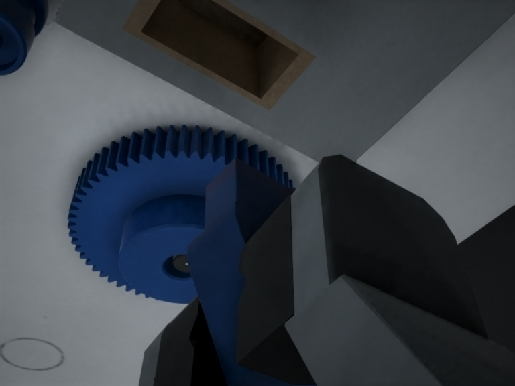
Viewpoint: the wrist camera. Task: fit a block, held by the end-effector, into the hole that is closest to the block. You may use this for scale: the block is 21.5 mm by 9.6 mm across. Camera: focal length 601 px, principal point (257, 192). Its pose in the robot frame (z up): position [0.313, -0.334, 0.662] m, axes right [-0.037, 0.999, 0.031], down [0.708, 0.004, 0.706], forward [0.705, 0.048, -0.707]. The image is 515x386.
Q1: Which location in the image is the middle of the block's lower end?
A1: (275, 202)
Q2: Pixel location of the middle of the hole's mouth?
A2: (221, 43)
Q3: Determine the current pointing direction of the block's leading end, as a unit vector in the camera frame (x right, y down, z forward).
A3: [-0.04, -0.70, 0.71]
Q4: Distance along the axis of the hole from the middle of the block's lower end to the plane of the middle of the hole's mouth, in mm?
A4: 25 mm
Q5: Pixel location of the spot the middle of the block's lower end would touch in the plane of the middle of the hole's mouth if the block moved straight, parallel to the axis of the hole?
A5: (267, 95)
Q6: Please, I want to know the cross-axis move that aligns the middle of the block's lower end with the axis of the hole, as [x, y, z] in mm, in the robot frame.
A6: [-9.7, -7.6, 0.0]
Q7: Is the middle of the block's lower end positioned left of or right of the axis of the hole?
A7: Right
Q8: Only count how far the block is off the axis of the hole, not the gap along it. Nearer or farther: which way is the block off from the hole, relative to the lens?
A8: Farther
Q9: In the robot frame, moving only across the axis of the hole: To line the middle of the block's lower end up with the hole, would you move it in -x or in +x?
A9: -x
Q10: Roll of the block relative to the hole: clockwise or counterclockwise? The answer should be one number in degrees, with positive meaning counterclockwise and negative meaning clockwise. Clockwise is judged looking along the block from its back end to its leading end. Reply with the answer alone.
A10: -4
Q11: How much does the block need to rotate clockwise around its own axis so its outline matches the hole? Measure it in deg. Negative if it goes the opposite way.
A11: -4
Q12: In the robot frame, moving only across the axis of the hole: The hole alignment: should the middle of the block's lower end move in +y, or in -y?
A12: -y
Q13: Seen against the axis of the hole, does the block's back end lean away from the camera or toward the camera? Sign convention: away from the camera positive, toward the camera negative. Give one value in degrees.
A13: -1
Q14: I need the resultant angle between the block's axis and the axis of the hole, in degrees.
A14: 1 deg
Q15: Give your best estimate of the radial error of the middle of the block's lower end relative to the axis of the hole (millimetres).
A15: 12 mm
